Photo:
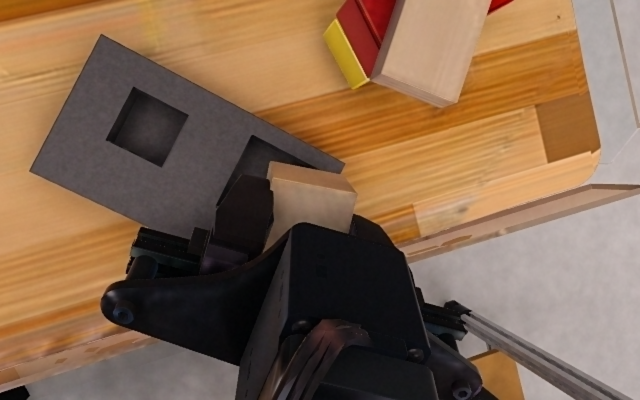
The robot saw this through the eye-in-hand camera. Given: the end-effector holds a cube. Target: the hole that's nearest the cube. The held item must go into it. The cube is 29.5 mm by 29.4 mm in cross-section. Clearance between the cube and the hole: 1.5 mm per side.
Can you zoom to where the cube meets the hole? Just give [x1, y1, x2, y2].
[120, 60, 380, 320]
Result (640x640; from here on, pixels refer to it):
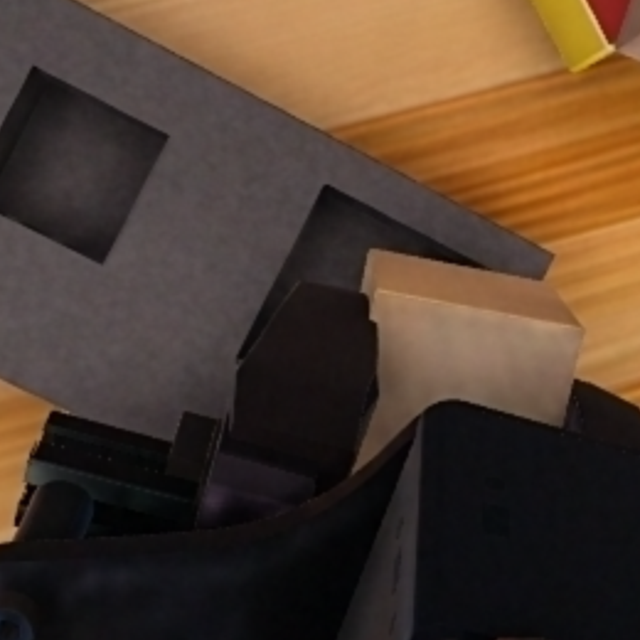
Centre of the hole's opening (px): (369, 318)
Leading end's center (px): (442, 354)
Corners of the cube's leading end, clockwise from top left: (369, 246), (552, 282), (511, 456), (333, 425)
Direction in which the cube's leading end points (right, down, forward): [-0.12, -0.26, 0.96]
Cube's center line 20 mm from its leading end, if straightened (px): (462, 362)
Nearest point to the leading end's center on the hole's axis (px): (374, 319)
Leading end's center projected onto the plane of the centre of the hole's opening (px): (434, 351)
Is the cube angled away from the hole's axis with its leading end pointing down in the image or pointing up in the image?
Up
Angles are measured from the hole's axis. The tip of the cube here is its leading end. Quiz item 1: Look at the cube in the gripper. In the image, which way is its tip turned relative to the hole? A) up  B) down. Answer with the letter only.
A
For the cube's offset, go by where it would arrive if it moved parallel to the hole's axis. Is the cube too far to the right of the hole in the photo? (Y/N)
Y
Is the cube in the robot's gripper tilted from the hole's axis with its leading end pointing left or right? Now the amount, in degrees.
Right, 4°
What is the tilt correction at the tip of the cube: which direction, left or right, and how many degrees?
Left, 4°
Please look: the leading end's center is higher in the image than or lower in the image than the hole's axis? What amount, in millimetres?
Lower, 5.6 mm
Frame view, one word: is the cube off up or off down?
down
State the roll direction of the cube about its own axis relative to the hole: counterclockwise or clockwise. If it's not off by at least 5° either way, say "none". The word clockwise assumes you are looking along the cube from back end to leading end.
Counterclockwise
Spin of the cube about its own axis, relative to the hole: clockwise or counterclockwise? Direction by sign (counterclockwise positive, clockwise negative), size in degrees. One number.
16
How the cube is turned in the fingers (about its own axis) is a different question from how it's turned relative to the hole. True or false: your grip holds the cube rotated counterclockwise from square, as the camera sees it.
True
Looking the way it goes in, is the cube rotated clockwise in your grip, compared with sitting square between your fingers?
No
